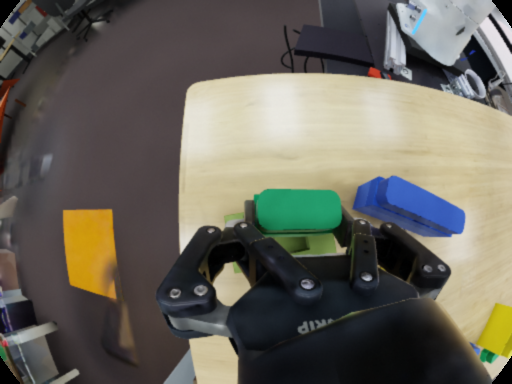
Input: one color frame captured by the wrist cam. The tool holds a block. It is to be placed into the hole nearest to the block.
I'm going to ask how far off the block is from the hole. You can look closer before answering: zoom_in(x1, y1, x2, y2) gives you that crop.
zoom_in(220, 140, 390, 310)
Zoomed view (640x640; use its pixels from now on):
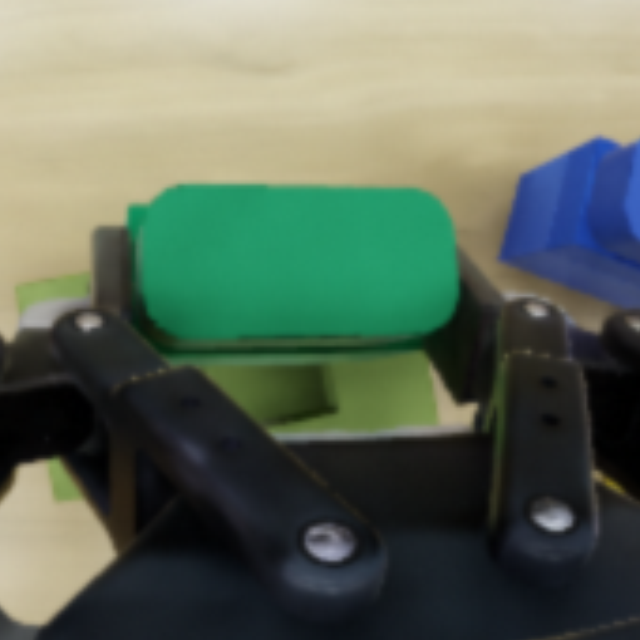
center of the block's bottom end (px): [247, 303]
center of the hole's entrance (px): [204, 375]
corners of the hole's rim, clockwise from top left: [69, 334], [315, 286], [339, 412], [93, 460]
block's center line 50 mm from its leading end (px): [297, 267]
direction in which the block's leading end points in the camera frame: [-0.05, 0.26, 0.96]
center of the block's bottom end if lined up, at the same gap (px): [205, 377]
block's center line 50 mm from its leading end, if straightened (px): [264, 296]
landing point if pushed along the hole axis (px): [244, 304]
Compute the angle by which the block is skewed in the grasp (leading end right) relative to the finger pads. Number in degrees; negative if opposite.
-2
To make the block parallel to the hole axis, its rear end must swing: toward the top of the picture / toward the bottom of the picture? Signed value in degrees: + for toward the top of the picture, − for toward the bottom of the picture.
-6
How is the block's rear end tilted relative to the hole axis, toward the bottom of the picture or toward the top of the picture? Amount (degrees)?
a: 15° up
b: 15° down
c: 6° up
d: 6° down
c
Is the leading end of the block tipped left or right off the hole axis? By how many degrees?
left, 7°
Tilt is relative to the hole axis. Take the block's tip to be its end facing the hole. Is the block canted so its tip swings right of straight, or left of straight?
Left
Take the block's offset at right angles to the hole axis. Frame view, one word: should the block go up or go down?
down
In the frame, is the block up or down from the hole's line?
It's up from the line in the frame.
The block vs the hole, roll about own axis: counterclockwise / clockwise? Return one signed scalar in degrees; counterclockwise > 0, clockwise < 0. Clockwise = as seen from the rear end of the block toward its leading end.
-11
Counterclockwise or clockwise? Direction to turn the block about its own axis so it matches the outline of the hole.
counterclockwise
